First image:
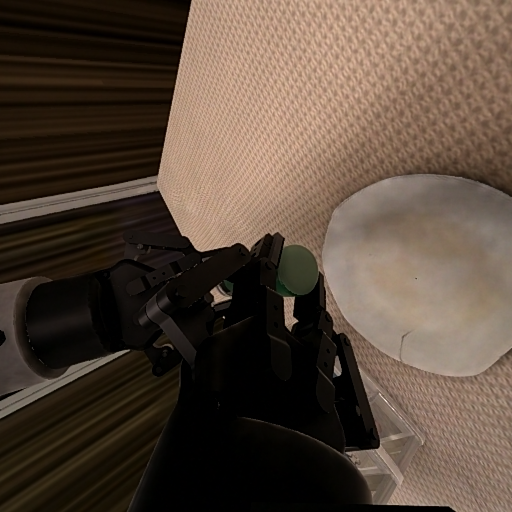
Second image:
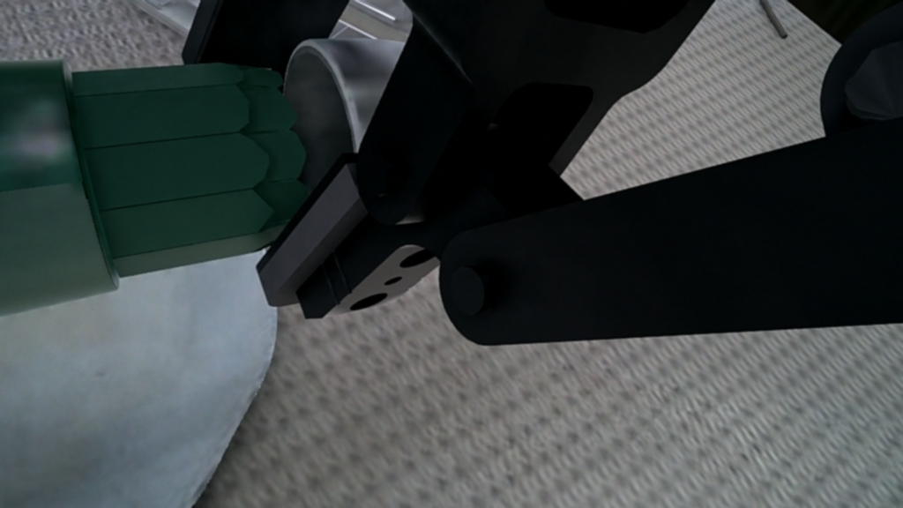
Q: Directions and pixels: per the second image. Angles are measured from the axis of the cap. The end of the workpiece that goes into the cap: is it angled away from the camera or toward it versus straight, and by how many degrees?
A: Toward the camera, 6°
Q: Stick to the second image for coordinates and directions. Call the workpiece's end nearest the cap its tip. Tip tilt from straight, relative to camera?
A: 6° toward the camera.
